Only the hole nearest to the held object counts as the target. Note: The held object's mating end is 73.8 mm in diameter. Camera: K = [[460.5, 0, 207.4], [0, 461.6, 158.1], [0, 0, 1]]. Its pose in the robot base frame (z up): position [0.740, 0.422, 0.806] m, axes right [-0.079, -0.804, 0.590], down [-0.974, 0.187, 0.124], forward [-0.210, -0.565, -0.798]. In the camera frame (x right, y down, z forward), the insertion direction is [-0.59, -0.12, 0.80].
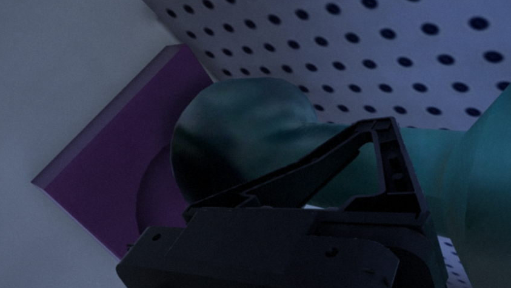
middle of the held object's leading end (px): (219, 149)
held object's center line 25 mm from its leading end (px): (249, 154)
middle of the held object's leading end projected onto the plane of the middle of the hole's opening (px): (206, 147)

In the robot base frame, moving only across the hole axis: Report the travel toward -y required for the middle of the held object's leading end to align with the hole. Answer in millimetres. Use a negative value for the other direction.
-9.5

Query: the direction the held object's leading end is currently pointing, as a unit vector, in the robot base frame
[-0.01, 0.02, -1.00]

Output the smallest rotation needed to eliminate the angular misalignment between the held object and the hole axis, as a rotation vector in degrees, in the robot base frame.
[-1, -1, 0]

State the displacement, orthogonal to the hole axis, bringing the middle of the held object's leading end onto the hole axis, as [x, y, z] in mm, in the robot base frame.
[-29.2, 9.5, 0.0]

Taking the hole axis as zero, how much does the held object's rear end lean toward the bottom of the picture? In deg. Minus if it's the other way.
-1

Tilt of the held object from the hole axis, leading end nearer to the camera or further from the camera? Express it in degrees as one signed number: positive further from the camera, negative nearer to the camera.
-1
